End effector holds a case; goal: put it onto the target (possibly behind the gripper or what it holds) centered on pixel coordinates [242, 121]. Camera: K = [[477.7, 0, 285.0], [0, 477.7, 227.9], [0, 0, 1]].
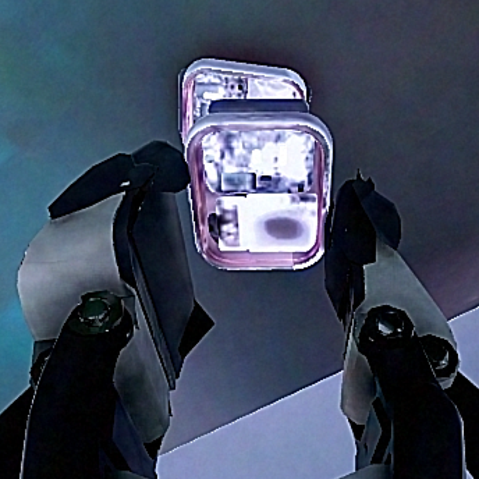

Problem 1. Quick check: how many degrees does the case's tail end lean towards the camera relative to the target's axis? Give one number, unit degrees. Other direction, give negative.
4.7
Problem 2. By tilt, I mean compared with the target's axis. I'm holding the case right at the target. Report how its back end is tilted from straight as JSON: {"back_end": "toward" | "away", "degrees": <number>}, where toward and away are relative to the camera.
{"back_end": "toward", "degrees": 4.7}
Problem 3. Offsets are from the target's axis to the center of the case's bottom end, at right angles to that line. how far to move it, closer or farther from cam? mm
farther, 4.4 mm
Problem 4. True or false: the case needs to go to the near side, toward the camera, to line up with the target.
False
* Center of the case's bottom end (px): (261, 182)
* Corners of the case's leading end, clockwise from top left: (194, 97), (322, 97), (316, 251), (210, 252)
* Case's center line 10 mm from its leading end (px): (260, 199)
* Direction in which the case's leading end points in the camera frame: [-0.02, -0.54, 0.84]
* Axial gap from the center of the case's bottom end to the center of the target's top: 48.1 mm
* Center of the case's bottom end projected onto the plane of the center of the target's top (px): (263, 112)
